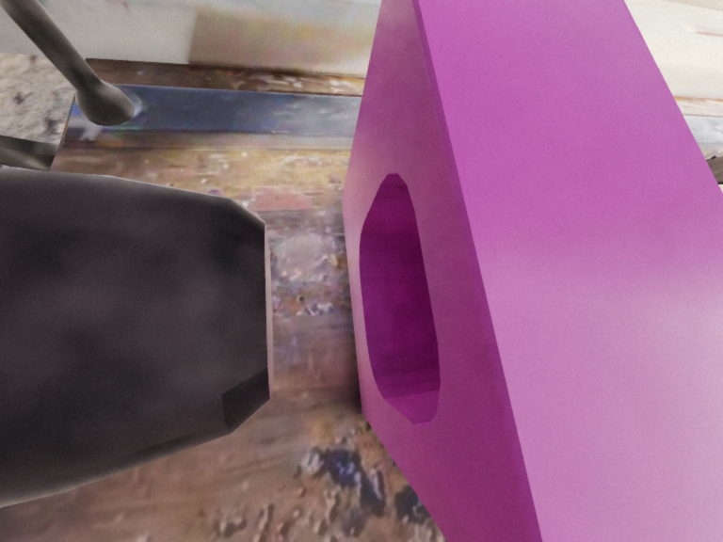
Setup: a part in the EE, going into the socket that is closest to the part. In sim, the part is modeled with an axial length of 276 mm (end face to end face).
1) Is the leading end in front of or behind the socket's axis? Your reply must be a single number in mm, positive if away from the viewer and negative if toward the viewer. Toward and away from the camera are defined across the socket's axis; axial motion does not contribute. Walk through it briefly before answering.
Leading end at (269, 309), socket at (382, 298)
Gap along the axis ≈ 32.6 mm
Pushed straight in, it lands at (383, 300)
Its miss has a component of 0.8 px toward the viewer
Scale that way ≈ 0.92 px/mm
Offset = 0.8 / 0.92 = 0.9 mm
Answer: -0.9

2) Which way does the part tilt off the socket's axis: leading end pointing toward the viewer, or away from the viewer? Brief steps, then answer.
If it were straight, the part would be seen about 99° from end-on
It's seen about 92° from end-on
Its tail end leans 99 - 92 = 7° toward the viewer, so its leading end points away from the viewer
Answer: away
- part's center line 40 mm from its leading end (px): (81, 324)
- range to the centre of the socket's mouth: 7.8 cm
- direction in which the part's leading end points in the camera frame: [0.95, -0.04, 0.31]
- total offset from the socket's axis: 1.1 mm
